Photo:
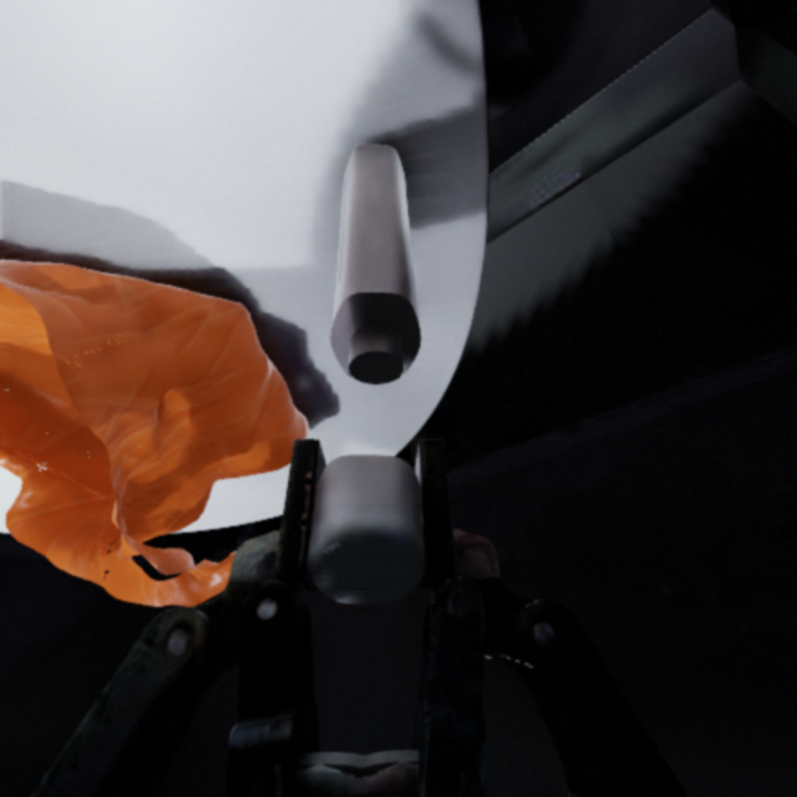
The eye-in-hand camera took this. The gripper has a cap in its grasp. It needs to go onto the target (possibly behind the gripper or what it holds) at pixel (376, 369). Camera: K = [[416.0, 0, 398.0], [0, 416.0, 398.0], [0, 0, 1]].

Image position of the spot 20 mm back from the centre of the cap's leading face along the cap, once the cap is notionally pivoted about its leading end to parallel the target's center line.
(367, 574)
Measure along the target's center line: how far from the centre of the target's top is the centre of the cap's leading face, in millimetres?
42.3 mm
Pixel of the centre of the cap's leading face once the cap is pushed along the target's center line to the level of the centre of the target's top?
(370, 384)
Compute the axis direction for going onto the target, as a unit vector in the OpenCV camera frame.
[-0.03, -0.82, 0.57]
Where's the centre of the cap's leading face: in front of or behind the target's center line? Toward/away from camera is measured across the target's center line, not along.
behind
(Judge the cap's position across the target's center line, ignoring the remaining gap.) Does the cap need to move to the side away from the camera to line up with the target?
No
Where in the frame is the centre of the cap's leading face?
(368, 501)
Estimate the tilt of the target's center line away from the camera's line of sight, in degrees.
51°
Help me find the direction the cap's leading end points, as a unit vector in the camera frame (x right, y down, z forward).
[-0.02, -0.71, 0.70]
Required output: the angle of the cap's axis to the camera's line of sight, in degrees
59°
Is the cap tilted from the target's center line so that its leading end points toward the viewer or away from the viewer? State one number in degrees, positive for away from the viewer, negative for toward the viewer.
+10
